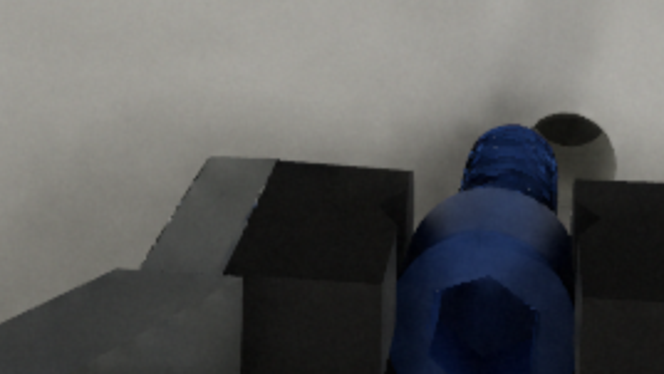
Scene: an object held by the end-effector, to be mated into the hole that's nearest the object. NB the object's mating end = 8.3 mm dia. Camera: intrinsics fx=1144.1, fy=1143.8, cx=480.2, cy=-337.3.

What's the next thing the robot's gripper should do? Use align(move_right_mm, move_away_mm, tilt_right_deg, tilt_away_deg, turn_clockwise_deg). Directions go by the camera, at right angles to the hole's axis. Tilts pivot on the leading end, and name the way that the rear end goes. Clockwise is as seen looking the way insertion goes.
align(4.8, 0.6, 0, 4, 0)
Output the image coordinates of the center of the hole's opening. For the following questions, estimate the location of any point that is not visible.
[566, 162]
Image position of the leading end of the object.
[512, 168]
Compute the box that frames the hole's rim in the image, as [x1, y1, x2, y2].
[519, 114, 614, 210]
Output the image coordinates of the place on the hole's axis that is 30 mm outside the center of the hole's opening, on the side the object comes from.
[556, 357]
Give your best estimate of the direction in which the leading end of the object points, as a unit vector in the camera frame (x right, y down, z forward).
[0.10, 0.07, 0.99]
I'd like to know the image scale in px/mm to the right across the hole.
10.9
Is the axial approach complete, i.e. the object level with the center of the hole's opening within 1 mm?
no
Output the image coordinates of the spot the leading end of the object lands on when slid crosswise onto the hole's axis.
[565, 183]
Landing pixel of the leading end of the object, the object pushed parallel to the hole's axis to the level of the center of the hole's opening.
[515, 148]
